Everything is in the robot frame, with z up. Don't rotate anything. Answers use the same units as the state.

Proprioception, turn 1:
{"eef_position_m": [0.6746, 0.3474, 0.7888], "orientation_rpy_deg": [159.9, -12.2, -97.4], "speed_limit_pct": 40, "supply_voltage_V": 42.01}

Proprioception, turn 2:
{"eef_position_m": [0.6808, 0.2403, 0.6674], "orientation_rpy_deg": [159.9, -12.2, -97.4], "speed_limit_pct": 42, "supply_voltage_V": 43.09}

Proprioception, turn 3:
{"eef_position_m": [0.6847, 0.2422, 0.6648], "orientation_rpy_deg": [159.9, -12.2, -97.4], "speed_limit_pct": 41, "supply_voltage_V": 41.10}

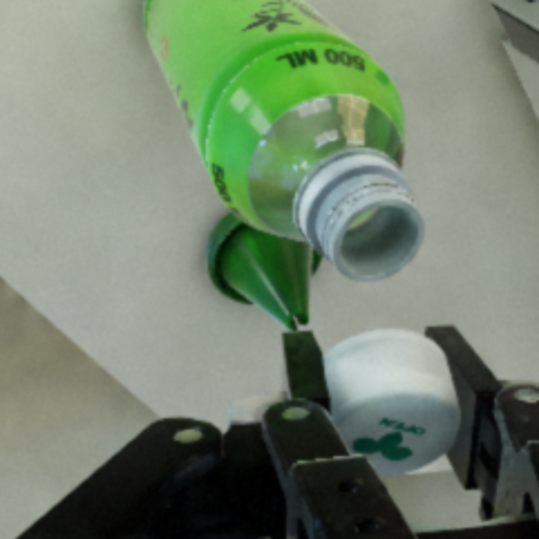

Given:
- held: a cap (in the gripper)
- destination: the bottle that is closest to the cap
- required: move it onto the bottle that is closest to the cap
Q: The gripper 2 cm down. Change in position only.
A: [0.0000, 0.0000, -0.0200]
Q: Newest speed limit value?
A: 41%
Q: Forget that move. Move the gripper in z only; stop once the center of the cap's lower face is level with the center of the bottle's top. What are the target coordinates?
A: [0.6847, 0.2422, 0.6278]
